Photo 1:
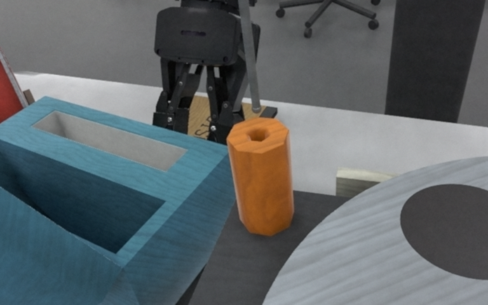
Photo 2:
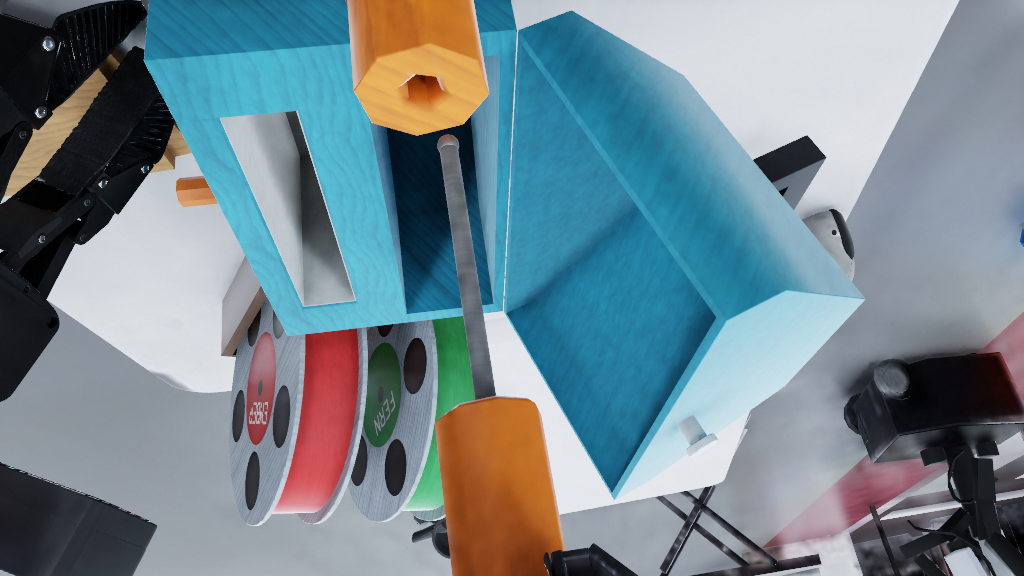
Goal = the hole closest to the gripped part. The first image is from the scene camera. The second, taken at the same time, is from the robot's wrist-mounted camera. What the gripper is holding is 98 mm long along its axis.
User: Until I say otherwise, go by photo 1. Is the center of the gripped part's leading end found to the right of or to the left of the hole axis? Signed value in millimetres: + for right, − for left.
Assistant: 0.6
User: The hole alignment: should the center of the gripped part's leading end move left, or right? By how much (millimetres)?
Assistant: 0.6 mm left
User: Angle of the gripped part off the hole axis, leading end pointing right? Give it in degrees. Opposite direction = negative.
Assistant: 1
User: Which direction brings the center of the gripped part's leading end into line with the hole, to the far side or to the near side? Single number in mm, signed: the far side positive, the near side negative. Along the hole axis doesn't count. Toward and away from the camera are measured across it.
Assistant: 4.0
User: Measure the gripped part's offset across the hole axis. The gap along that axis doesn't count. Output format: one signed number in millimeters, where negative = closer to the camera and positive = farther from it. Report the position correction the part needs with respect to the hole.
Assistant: 4.0
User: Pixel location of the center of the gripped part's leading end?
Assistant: (257, 112)
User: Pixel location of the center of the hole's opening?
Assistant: (257, 133)
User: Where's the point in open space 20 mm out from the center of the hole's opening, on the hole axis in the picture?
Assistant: (252, 87)
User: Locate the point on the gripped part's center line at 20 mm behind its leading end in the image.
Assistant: (250, 61)
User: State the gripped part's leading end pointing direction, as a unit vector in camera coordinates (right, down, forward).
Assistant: [0.12, 0.78, 0.62]
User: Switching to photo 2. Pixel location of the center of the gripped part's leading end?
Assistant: (446, 136)
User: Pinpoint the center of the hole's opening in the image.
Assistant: (423, 93)
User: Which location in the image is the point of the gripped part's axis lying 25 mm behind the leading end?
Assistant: (466, 268)
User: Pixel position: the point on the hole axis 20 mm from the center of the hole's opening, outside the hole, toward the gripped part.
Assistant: (434, 188)
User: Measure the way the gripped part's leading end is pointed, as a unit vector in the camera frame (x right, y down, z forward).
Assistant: [-0.15, -0.88, 0.45]
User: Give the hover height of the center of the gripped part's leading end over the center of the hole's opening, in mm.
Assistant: 11.9
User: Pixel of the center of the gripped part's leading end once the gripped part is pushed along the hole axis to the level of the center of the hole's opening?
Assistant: (439, 81)
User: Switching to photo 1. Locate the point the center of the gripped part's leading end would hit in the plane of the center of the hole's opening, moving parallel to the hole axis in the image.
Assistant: (260, 139)
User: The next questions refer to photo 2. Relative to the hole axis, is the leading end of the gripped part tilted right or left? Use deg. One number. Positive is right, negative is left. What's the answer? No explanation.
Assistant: -1
